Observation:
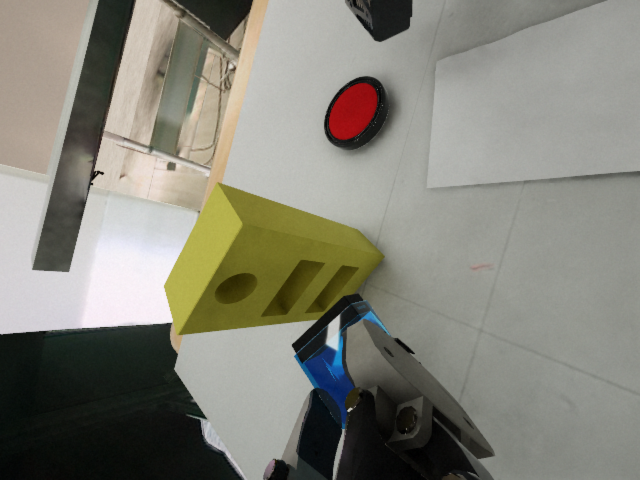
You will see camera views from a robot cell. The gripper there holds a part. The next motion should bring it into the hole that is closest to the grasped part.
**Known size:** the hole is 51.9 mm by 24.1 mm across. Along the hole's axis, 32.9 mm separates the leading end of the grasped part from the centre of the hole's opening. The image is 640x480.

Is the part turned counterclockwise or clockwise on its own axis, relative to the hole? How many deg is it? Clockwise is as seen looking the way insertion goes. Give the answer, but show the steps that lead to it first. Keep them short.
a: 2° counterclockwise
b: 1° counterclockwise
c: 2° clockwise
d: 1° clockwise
Across its leading end, its midline runs from (299, 340) to (350, 293)
Matched to the hole, that would run from (300, 340) to (350, 293)
So it's rolled about 2° clockwise
Answer: c

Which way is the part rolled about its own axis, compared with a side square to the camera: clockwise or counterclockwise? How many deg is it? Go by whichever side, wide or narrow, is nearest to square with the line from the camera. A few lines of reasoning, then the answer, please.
Across its leading end, its midline runs from (299, 340) to (350, 293)
Square to the camera, that would run from (290, 342) to (356, 295)
So it's rolled about 32° counterclockwise
Answer: Counterclockwise, 32°

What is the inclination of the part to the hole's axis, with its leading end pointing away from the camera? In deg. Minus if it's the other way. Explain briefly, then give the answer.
If it were straight, the part would be seen about 68° from end-on
It's seen about 78° from end-on
Its back end leans 78 - 68 = 10° farther from the camera, so its leading end points closer to the camera
Answer: -10

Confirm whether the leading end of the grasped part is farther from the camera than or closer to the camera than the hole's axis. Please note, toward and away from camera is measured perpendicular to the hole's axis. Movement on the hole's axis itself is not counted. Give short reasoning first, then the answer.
Leading end at (324, 318), hole at (293, 289)
Gap along the axis ≈ 32.9 mm
Pushed straight in, it lands at (296, 278)
Its miss has a component of 7.1 px closer to the camera
Scale that way ≈ 0.78 px/mm
Offset = 7.1 / 0.78 = 9.1 mm
Answer: Closer

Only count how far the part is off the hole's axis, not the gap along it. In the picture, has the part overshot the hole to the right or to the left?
It has overshot to the right.

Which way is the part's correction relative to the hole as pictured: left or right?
Left
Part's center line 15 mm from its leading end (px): (338, 341)
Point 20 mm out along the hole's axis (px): (307, 312)
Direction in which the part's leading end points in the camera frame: [-0.55, -0.72, 0.43]
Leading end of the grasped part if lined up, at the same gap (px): (318, 329)
